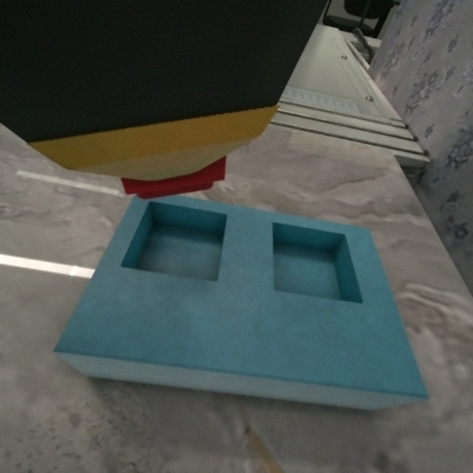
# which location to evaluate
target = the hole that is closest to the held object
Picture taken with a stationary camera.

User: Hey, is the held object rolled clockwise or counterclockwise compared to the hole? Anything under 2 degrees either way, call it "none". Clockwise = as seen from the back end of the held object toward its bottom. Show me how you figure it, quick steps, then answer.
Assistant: Across its bottom, its midline runs from [133, 176] to [206, 166]
Matched to the hole, that would run from [135, 166] to [206, 175]
So it's rolled about 24° counterclockwise
Answer: Counterclockwise

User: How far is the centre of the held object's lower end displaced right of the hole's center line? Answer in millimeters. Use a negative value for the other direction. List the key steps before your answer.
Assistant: Bottom at [171, 171], hole at [180, 237]
Gap along the axis ≈ 22.3 mm
Pushed straight in, it lands at [173, 213]
Its miss has a component of 6.4 px left
Scale that way ≈ 2.43 px/mm
Offset = 6.4 / 2.43 = 2.6 mm
Answer: -2.6

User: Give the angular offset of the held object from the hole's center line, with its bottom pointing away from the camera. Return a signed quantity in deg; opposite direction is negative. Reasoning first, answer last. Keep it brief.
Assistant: If it were straight, the held object would be seen about 53° from end-on
It's seen about 53° from end-on
Its back end leans 53 - 53 = 0°
Answer: 0

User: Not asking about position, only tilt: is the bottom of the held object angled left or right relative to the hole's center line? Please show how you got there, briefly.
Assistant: Bottom at [171, 171]
10 mm back along its center line: [167, 147]
If it were straight, that would be at [170, 147]
The difference has a component of 2.1 px left
At about 3.04 px/mm, that's 2.1 / 3.04 = 0.7 mm
Its back end leans asin(0.7 / 10) = 4° that way, so its bottom points right
Answer: Right

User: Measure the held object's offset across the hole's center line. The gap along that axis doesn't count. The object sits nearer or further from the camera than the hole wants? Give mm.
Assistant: Further, 13.6 mm.

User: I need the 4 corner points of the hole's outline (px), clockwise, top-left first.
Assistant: [149, 200], [227, 214], [217, 281], [119, 266]

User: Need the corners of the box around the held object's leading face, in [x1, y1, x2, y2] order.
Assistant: [129, 147, 215, 201]

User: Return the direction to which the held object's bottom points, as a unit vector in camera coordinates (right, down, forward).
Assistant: [-0.09, 0.62, 0.78]

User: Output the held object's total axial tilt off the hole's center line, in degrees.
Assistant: 4 degrees
